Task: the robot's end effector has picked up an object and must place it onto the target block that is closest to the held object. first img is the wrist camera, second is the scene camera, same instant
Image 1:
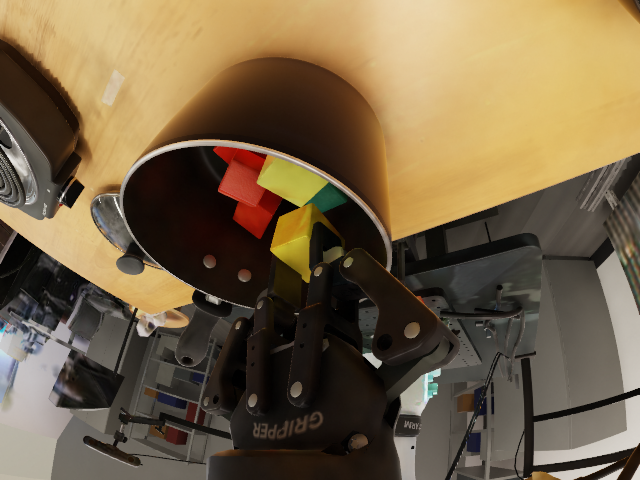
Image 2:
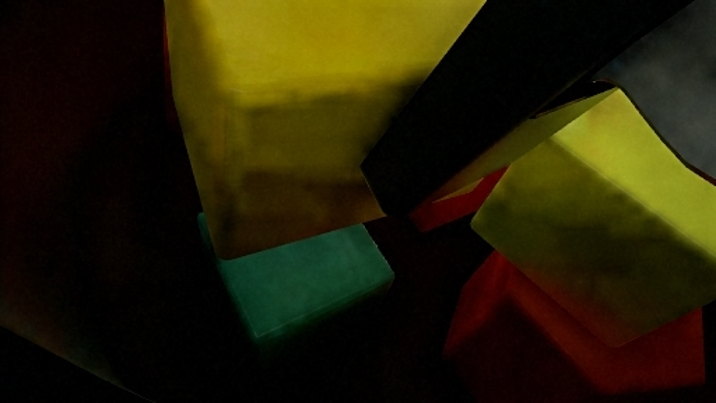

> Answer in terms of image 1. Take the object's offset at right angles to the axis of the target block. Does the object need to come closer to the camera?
No.

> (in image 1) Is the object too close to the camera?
Yes.

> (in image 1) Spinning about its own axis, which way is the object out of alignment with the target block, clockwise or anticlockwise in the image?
It's out clockwise.

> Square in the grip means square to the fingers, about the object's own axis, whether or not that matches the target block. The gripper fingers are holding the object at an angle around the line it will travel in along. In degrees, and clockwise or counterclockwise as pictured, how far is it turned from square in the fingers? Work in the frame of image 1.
7 degrees, clockwise

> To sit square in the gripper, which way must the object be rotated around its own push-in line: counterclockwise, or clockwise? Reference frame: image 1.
It must be rotated counterclockwise, by 7 degrees.

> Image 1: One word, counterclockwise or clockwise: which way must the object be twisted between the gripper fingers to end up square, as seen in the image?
counterclockwise

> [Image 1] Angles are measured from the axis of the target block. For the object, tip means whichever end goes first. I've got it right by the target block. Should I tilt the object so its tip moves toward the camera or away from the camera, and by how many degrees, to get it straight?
Tip toward the camera, 6°

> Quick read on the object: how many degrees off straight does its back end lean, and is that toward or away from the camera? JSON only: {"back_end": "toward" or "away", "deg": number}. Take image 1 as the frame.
{"back_end": "toward", "deg": 6}

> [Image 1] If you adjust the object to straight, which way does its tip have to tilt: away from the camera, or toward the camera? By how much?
Toward the camera, 6 degrees
